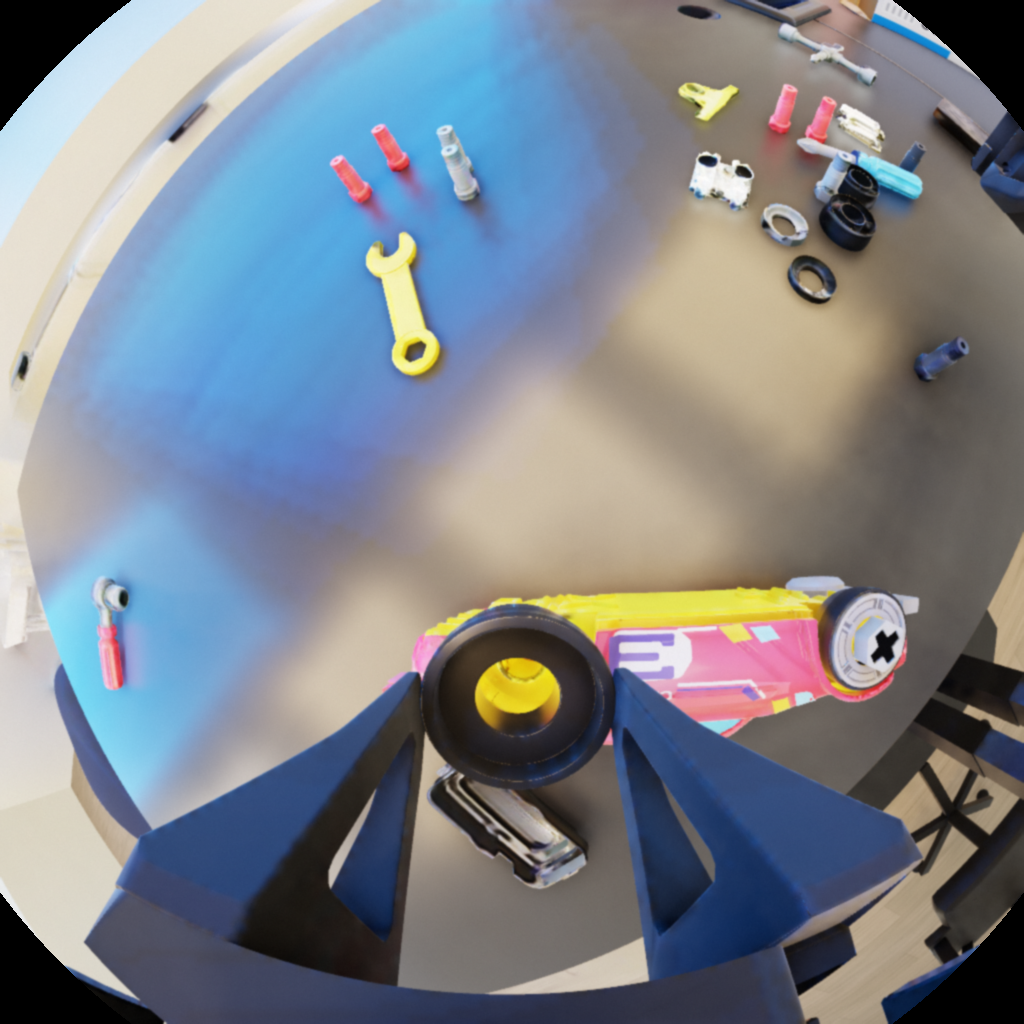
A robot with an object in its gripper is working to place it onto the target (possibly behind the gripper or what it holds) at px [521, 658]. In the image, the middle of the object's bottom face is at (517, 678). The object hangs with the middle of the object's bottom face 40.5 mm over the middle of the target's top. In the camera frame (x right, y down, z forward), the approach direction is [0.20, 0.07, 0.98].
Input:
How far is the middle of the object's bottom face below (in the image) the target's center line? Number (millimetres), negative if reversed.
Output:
-4.9
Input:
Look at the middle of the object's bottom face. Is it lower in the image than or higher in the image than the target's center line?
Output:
higher
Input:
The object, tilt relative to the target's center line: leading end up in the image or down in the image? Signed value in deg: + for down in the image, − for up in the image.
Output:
-1
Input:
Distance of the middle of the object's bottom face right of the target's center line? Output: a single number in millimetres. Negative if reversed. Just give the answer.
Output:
6.1
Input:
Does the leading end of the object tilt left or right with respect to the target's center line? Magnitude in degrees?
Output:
left, 11 degrees
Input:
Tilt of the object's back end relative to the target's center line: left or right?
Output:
right
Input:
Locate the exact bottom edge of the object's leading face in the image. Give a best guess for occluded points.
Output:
(517, 747)
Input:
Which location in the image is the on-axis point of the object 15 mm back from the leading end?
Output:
(517, 697)
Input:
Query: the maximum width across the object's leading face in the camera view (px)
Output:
156 px
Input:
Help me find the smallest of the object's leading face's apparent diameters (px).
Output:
143 px
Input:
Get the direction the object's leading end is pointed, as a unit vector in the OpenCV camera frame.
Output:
[0.01, 0.05, 1.00]
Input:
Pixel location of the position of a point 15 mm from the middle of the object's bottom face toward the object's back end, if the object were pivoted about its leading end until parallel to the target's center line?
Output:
(506, 696)
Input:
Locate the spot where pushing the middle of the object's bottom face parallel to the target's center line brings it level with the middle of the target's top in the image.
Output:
(537, 646)
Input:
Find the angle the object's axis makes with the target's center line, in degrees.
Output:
11 degrees
